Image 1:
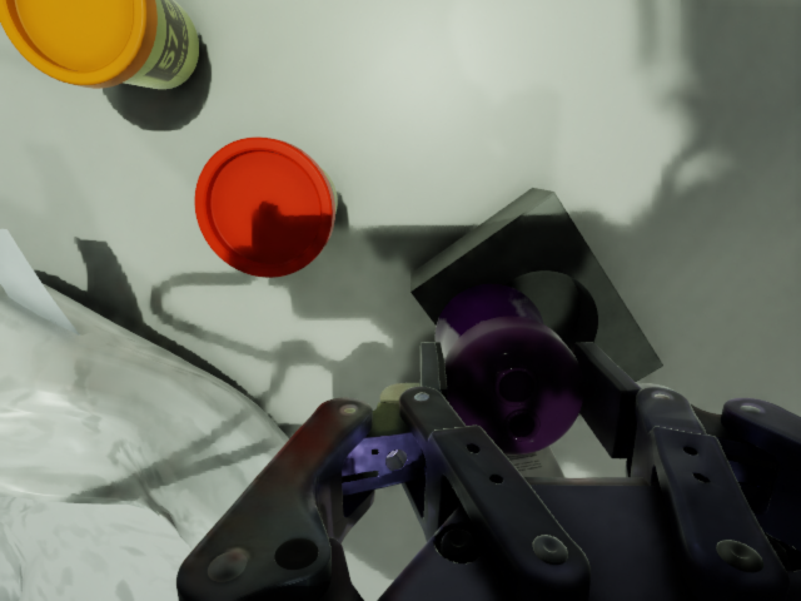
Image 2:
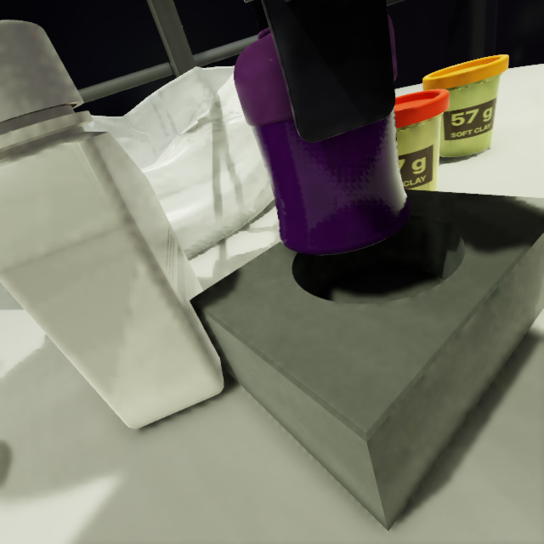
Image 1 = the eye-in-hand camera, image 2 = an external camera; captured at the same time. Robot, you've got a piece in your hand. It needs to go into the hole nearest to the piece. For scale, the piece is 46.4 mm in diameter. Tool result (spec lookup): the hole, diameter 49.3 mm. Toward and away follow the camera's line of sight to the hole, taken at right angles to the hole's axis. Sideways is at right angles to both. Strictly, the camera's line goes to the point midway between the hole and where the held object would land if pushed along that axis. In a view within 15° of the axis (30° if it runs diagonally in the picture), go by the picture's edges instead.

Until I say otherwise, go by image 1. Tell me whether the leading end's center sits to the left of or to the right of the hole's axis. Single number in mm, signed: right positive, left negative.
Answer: -20.6
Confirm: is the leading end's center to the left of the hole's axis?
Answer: Yes
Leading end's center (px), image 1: [488, 335]
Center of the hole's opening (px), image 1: [540, 326]
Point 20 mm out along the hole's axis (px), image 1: [553, 343]
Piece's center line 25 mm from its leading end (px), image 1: [498, 358]
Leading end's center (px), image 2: [341, 222]
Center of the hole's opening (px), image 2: [370, 251]
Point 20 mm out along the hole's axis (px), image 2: [361, 189]
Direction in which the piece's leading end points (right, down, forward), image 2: [0.28, 0.82, 0.50]
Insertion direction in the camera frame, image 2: [0.28, 0.82, 0.50]
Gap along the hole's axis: 1.5 mm
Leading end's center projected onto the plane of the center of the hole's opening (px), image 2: [342, 226]
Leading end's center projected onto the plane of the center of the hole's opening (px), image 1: [488, 333]
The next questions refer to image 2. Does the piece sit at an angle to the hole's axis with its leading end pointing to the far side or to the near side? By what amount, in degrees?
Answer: 0°
